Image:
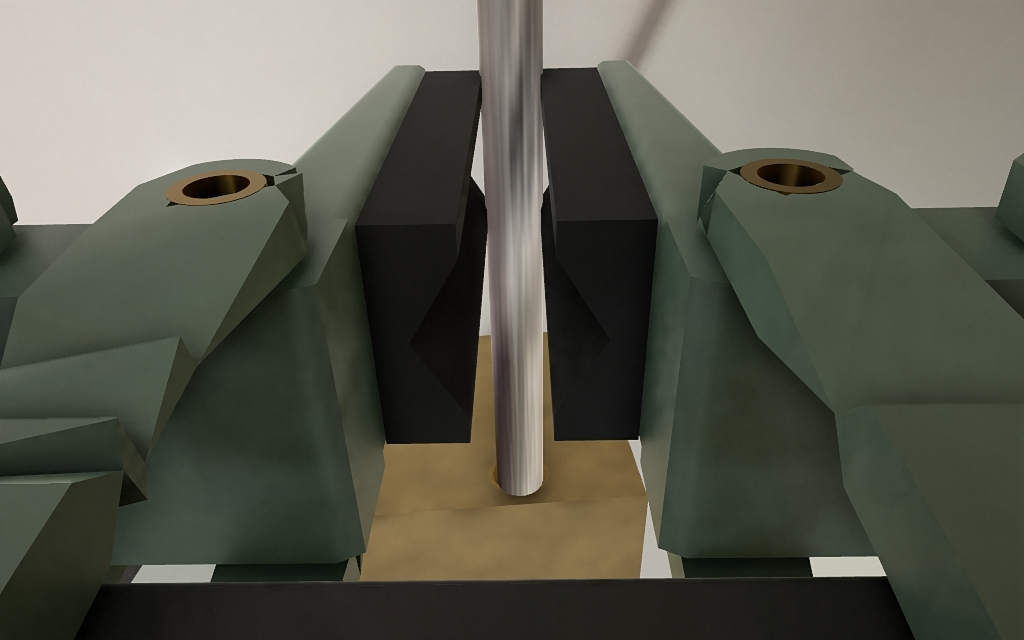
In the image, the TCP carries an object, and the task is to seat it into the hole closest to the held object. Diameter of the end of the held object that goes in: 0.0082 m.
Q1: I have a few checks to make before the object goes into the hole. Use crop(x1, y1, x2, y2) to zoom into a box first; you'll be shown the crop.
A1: crop(400, 350, 630, 580)
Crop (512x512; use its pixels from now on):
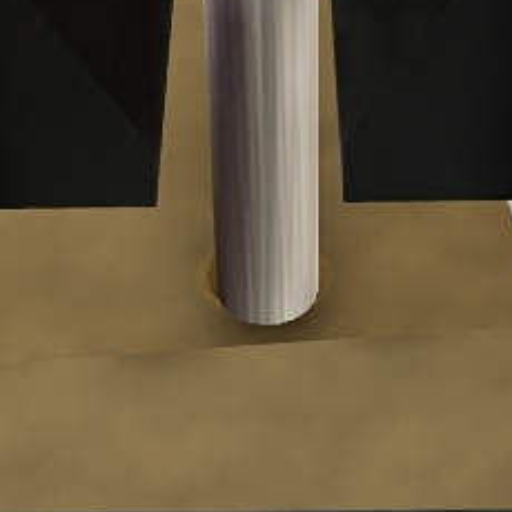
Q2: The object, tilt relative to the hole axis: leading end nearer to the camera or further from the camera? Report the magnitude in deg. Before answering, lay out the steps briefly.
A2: Leading end at [267, 291]
20 mm back along its center line: [262, 90]
If it were straight, that would be at [264, 88]
The difference has a component of 1.7 px nearer to the camera
At about 7.93 px/mm, that's 1.7 / 7.93 = 0.2 mm
Its rear end leans asin(0.2 / 20) = 1° that way, so its leading end points further from the camera
Final answer: further, 1°
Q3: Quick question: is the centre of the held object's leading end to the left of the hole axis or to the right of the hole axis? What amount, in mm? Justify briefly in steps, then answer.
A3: Leading end at [267, 291], hole at [263, 274]
Gap along the axis ≈ 1.1 mm
Pushed straight in, it lands at [267, 301]
Its miss has a component of 3.0 px to the right
Scale that way ≈ 12.25 px/mm
Offset = 3.0 / 12.25 = 0.2 mm
Final answer: right, 0.2 mm
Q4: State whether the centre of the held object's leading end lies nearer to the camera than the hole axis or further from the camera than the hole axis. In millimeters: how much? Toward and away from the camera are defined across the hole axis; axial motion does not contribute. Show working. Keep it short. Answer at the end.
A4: Leading end at [267, 291], hole at [263, 274]
Gap along the axis ≈ 1.1 mm
Pushed straight in, it lands at [267, 301]
Its miss has a component of 26.9 px nearer to the camera
Scale that way ≈ 8.5 px/mm
Offset = 26.9 / 8.5 = 3.2 mm
Final answer: nearer, 3.2 mm
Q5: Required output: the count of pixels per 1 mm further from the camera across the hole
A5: 8.3
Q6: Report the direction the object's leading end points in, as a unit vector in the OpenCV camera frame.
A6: [0.02, 0.86, 0.51]
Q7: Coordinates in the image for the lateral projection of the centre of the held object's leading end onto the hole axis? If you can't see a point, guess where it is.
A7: [263, 264]
